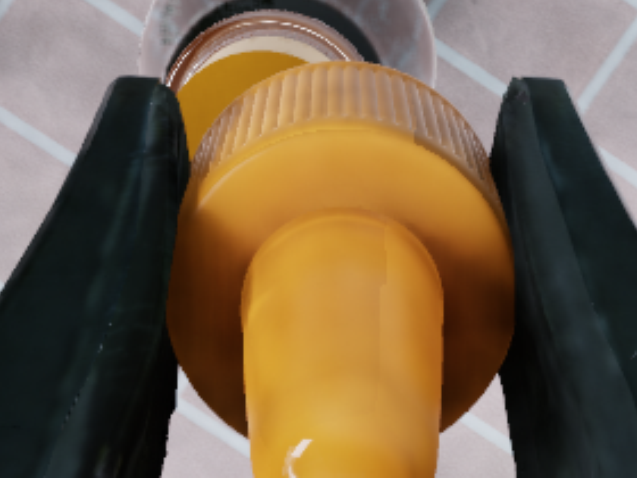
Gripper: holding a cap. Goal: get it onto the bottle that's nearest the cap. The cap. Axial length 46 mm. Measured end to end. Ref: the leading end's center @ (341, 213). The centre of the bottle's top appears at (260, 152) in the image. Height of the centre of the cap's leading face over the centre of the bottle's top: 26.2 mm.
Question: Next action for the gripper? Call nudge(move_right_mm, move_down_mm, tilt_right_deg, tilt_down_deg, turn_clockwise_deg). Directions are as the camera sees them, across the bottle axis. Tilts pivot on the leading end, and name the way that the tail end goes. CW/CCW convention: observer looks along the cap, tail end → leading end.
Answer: nudge(-10.2, -0.1, 0, -4, 0)
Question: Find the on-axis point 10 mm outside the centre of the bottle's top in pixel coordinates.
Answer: (253, 172)
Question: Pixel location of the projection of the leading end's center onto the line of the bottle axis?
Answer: (239, 212)
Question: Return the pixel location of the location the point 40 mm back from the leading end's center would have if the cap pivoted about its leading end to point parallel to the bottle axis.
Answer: (339, 396)
